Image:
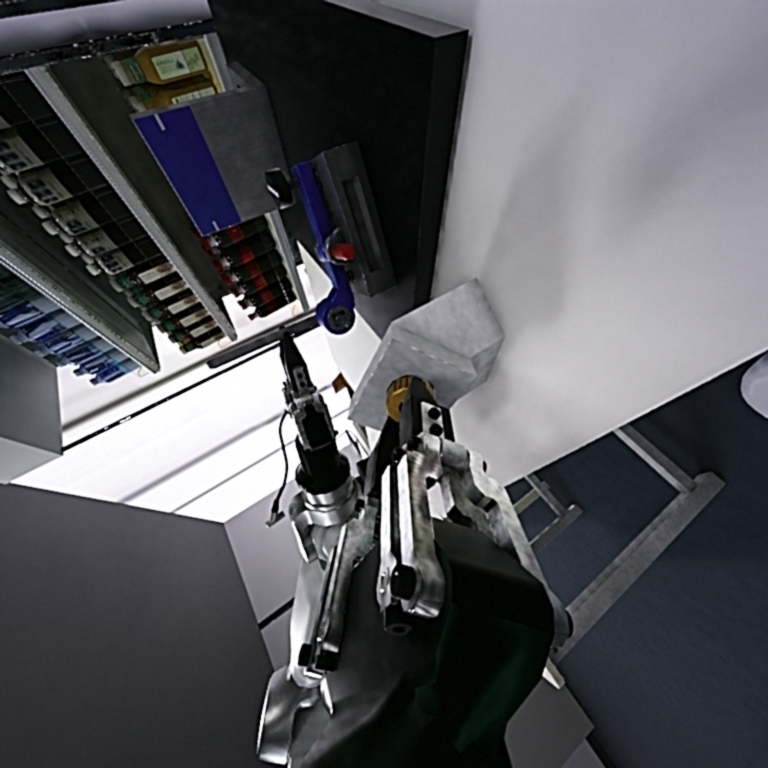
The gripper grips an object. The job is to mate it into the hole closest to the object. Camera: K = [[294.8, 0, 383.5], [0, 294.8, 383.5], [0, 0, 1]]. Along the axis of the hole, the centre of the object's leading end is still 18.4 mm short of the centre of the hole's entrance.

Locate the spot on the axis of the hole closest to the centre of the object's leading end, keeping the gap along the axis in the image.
(412, 412)
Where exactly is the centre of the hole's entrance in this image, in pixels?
(410, 395)
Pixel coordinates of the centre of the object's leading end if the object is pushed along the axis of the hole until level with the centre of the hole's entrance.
(409, 378)
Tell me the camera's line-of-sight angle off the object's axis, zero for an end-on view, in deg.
37°
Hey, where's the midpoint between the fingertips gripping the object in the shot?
(405, 394)
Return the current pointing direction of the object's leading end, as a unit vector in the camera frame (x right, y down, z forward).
[0.08, -0.58, 0.81]
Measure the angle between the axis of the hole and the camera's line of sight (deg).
38°
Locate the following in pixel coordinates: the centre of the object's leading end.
(410, 395)
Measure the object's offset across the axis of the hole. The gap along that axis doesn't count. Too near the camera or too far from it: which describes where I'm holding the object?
Too near the camera.
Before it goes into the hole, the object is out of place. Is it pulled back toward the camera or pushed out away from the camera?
Pulled back
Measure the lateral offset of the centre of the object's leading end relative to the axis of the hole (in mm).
13.9 mm
